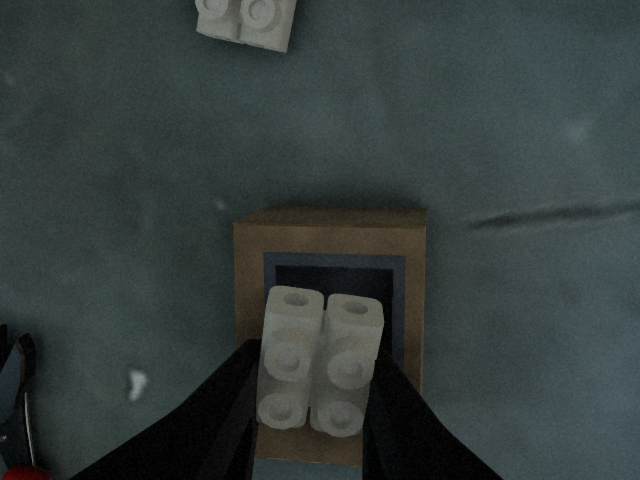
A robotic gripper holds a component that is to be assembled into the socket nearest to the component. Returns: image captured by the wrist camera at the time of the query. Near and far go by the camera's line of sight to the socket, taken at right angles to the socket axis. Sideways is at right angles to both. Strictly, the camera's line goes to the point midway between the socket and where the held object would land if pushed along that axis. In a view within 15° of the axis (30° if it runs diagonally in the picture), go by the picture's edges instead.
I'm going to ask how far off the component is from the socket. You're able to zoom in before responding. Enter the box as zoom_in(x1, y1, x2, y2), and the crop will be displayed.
zoom_in(150, 180, 430, 460)
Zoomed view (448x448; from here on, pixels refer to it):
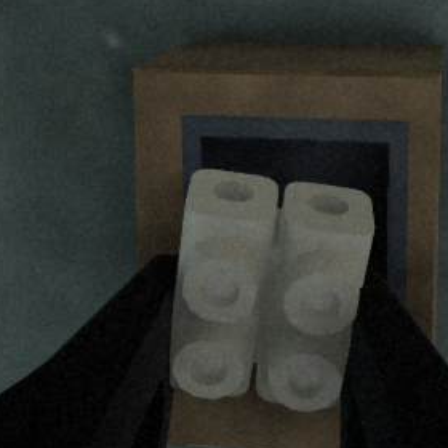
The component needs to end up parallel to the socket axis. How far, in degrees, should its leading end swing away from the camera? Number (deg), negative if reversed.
8
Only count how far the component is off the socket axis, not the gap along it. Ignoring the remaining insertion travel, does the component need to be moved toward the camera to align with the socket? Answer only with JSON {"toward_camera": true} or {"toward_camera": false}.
{"toward_camera": true}
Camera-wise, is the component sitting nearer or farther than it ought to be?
farther
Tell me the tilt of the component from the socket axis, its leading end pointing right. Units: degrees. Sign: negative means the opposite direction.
-13
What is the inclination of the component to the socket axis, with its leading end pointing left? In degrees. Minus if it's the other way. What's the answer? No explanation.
13
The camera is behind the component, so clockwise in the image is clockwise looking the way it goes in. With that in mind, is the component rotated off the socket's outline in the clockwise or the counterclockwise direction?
It's rotated off in the clockwise direction.
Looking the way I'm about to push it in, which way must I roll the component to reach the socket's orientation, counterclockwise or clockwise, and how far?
Counterclockwise, 10°.
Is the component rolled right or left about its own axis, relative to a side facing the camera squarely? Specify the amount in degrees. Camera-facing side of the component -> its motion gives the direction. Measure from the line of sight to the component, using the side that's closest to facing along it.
5 deg right
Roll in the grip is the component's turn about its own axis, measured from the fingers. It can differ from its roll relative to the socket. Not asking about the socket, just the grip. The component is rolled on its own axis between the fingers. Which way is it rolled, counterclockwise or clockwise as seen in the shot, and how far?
Clockwise, 5°
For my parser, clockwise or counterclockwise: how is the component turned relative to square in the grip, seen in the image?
clockwise
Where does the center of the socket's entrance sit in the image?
(293, 240)
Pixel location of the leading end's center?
(268, 263)
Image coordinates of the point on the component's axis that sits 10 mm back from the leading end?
(265, 313)
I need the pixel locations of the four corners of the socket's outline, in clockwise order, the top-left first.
(200, 136), (388, 142), (385, 345), (204, 332)
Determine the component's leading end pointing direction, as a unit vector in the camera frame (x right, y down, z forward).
[0.03, -0.39, 0.92]
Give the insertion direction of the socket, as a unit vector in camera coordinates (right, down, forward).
[0.18, -0.17, 0.97]
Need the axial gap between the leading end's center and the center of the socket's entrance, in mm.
9
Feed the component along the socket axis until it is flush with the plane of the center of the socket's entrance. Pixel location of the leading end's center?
(281, 240)
